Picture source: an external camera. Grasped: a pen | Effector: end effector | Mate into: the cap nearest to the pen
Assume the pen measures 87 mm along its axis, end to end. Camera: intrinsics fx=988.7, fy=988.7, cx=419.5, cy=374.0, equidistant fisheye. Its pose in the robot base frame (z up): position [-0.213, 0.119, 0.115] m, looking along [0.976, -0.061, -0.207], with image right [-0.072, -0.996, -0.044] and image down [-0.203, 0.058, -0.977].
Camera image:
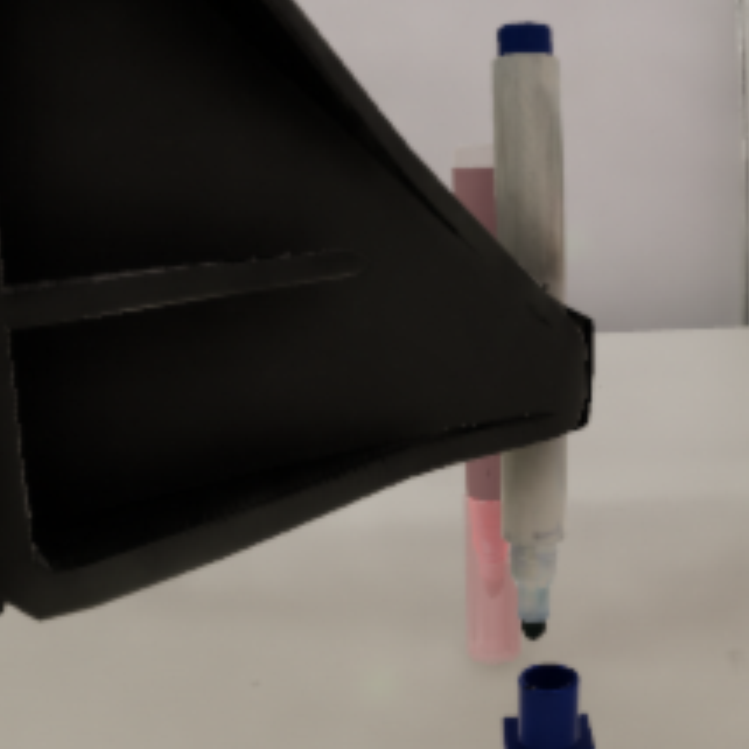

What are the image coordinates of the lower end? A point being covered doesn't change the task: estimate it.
(533, 639)

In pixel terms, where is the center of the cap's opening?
(548, 677)

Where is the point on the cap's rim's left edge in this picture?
(523, 677)

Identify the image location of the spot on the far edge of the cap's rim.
(548, 665)

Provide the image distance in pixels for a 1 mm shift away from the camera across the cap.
3.4

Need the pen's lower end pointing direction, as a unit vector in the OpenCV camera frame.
[0.03, 0.99, 0.12]

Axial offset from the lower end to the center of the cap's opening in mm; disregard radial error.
5 mm

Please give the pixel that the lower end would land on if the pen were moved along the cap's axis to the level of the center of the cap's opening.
(533, 669)

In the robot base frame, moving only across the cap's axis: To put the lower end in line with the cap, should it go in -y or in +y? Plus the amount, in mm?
2 mm -y

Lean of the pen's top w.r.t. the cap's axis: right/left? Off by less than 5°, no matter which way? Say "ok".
ok

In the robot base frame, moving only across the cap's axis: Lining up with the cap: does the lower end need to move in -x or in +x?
-x

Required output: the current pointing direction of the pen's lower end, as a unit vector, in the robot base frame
[-0.09, 0.03, -1.00]

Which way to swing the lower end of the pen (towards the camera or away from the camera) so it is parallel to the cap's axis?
Away

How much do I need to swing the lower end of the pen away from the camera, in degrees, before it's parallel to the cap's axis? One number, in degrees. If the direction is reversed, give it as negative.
5

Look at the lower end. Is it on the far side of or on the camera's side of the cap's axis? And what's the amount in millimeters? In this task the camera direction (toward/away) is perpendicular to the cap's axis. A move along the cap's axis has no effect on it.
2 mm to the far side

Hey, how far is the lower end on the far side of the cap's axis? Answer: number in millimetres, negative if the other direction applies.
2

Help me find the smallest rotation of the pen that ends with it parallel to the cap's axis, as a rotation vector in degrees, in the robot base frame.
[-1, -5, 0]

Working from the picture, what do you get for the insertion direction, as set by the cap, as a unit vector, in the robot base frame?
[0.00, 0.00, -1.00]
